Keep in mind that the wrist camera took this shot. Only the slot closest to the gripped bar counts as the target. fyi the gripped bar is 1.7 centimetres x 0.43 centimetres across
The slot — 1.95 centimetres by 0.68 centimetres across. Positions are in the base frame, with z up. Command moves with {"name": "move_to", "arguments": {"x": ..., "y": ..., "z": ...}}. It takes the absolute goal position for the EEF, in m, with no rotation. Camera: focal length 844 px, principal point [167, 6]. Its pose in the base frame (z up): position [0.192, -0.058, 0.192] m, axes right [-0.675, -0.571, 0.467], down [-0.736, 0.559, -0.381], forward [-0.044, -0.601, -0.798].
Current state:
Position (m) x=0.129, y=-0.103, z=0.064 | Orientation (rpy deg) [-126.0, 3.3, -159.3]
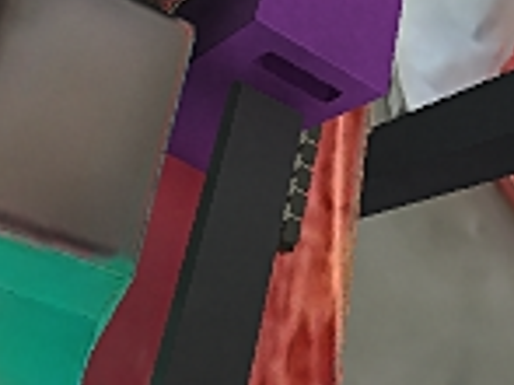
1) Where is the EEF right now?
x=0.129, y=-0.103, z=0.064

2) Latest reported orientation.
[-126.0, 3.3, -159.3]
